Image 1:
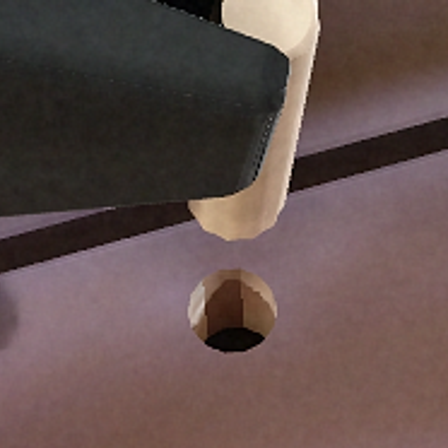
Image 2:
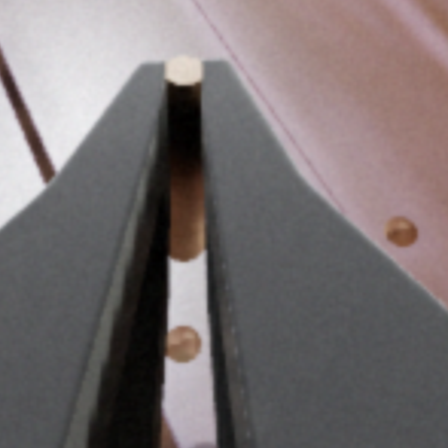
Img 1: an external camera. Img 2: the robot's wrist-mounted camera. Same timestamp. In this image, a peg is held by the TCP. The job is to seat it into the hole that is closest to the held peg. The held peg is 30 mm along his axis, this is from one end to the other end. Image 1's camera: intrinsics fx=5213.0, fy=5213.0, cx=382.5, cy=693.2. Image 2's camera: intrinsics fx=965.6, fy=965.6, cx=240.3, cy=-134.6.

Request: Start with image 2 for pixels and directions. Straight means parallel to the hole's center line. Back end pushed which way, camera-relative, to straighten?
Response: Toward the camera.
